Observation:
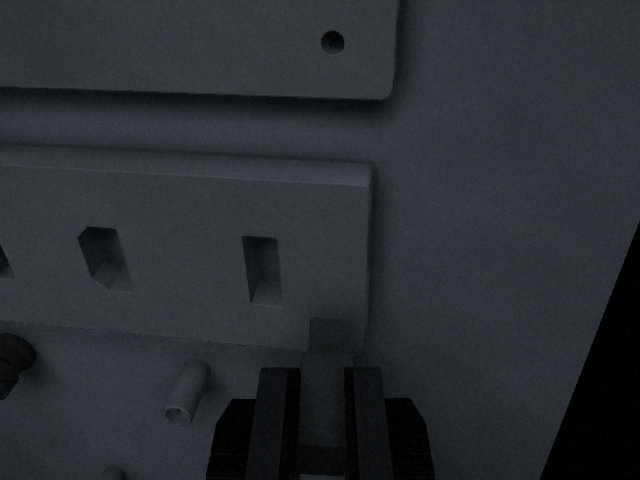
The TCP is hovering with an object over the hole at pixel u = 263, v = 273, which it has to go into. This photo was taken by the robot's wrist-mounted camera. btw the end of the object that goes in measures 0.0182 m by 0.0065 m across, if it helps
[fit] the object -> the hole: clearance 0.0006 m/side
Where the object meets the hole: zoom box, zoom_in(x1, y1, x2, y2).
zoom_in(210, 160, 530, 480)
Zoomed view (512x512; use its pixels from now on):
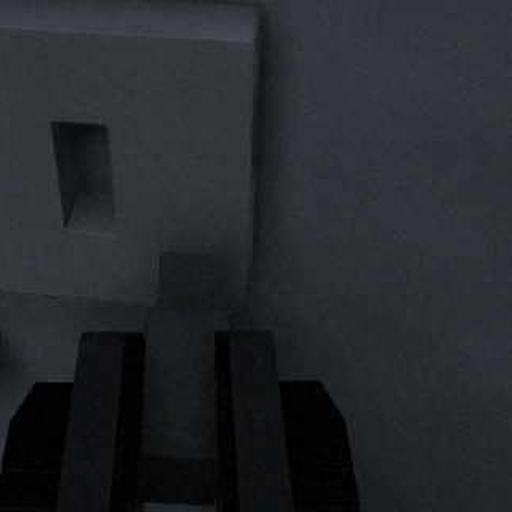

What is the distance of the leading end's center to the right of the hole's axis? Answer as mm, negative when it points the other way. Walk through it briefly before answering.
Leading end at (180, 300), hole at (84, 181)
Gap along the axis ≈ 11.2 mm
Pushed straight in, it lands at (192, 242)
Its miss has a component of 119.9 px to the right
Scale that way ≈ 7.16 px/mm
Offset = 119.9 / 7.16 = 16.7 mm
Answer: +16.7

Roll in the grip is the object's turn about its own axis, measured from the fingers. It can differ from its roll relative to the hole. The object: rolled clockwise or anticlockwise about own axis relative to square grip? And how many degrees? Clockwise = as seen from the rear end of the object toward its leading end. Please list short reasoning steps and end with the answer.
Across its leading end, its midline runs from (155, 299) to (205, 302)
Square in the fingers, that would run from (155, 301) to (205, 300)
So it's rolled about 6° clockwise
Answer: 6° clockwise

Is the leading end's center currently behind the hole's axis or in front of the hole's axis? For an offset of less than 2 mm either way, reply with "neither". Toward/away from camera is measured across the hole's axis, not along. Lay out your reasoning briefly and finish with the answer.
Leading end at (180, 300), hole at (84, 181)
Gap along the axis ≈ 11.2 mm
Pushed straight in, it lands at (192, 242)
Its miss has a component of 29.8 px away from the viewer
Scale that way ≈ 5.22 px/mm
Offset = 29.8 / 5.22 = 5.7 mm
Answer: Behind

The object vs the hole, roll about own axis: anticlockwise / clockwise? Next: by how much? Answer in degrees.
7° clockwise

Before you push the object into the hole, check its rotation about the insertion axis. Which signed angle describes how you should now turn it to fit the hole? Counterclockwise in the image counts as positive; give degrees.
+7°

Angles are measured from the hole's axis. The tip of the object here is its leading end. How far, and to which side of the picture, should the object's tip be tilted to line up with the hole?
8° to the right

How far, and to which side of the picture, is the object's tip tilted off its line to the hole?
8° to the left

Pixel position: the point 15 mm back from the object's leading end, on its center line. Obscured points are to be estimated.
(179, 398)

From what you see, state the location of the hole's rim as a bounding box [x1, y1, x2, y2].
[49, 121, 116, 235]

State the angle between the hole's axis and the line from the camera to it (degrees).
43

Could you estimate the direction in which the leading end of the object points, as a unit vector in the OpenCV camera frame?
[0.01, -0.62, 0.79]

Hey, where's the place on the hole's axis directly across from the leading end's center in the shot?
(64, 236)

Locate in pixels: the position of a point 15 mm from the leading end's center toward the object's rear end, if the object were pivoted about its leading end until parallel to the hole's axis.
(161, 395)

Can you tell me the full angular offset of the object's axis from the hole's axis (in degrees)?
8
